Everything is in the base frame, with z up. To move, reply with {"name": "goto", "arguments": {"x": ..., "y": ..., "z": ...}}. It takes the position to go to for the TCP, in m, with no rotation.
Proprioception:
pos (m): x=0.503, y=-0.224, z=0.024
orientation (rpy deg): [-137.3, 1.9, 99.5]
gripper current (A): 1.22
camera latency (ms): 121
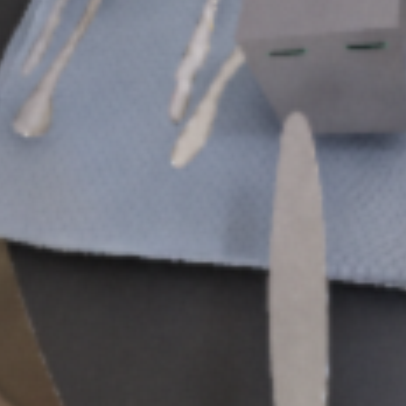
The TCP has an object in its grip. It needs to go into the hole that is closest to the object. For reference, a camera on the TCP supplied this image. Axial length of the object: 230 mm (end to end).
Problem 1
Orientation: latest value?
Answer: [-137.3, 1.9, 99.5]
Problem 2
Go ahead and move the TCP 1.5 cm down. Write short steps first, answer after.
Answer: Now at x=0.503, y=-0.224, z=0.024
Move by x=0.000, y=0.000, z=-0.015
x: 0.503 + 0.000 = 0.503
y: -0.224 + 0.000 = -0.224
z: 0.024 - 0.015 = 0.009
=> {"name": "goto", "arguments": {"x": 0.503, "y": -0.224, "z": 0.009}}
